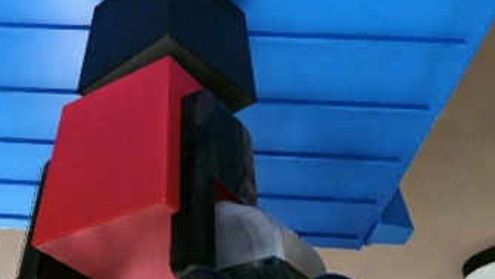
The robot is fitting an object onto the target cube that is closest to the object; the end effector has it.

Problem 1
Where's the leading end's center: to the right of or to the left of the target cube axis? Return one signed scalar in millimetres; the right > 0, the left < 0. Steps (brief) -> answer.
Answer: Leading end at [155, 117], target cube at [165, 98]
Gap along the axis ≈ 5.1 mm
Pushed straight on, it lands at [156, 101]
Its miss has a component of 9.6 px to the left
Scale that way ≈ 3.67 px/mm
Offset = 9.6 / 3.67 = 2.6 mm
Answer: -2.6
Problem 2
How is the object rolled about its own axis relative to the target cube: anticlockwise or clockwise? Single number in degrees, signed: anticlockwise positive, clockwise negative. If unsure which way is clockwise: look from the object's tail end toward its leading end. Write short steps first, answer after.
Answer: Across its leading end, its midline runs from [105, 138] to [210, 93]
Matched to the target cube, that would run from [111, 142] to [205, 89]
So it's rolled about 7° clockwise
Answer: -7
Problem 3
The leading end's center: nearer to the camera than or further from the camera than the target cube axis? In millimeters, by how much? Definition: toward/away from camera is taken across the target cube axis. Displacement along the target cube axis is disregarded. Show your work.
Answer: Leading end at [155, 117], target cube at [165, 98]
Gap along the axis ≈ 5.1 mm
Pushed straight on, it lands at [156, 101]
Its miss has a component of 3.8 px further from the camera
Scale that way ≈ 2.3 px/mm
Offset = 3.8 / 2.3 = 1.7 mm
Answer: 1.7 mm further
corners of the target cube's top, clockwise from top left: [74, 93], [167, 32], [259, 102], [164, 150]
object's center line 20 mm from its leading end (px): [151, 189]
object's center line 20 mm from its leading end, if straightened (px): [151, 190]
